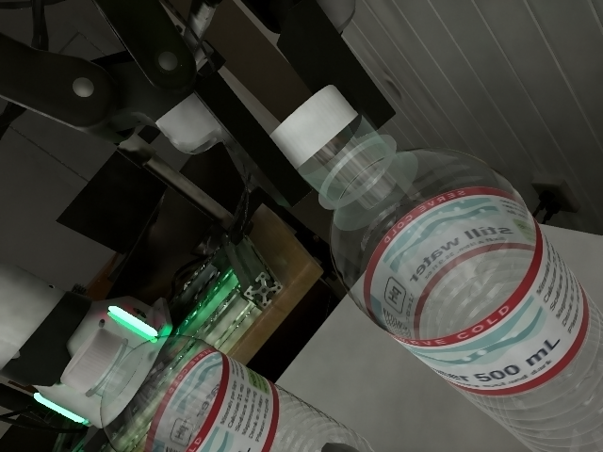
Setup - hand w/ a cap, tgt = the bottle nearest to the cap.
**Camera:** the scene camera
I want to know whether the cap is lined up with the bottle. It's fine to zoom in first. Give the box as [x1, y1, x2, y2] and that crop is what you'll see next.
[260, 80, 440, 260]
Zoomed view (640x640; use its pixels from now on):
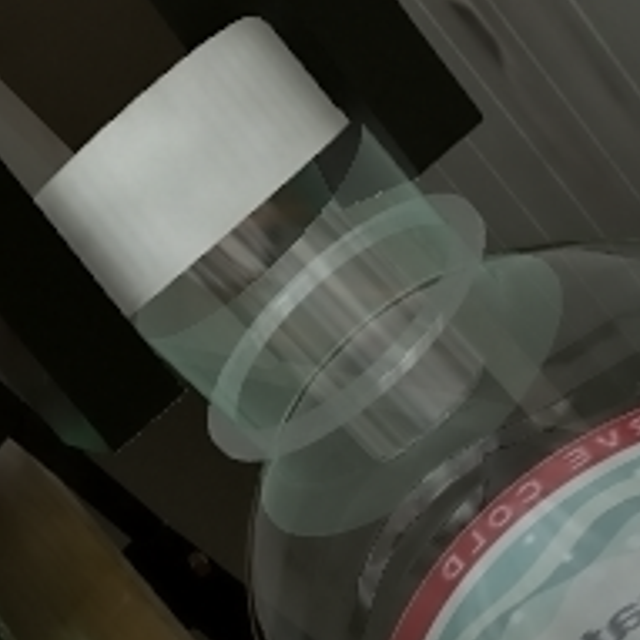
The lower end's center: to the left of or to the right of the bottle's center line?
Left
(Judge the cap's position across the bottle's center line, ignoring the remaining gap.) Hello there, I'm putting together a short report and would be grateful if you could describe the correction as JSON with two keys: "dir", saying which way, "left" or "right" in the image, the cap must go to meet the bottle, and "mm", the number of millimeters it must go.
{"dir": "right", "mm": 2.2}
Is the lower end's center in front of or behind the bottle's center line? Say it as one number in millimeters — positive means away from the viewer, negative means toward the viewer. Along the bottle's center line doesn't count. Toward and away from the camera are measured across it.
2.5
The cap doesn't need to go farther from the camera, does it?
No, it doesn't.
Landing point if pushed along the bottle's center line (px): (304,328)
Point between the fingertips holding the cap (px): (259,300)
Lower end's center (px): (215,236)
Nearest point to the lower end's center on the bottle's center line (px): (241,223)
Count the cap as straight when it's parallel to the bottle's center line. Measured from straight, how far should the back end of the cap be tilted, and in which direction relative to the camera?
14.9°, toward the camera
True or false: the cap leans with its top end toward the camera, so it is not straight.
False
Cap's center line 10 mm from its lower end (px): (136,140)
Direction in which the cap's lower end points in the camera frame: [0.65, 0.74, 0.16]
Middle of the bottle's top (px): (331,318)
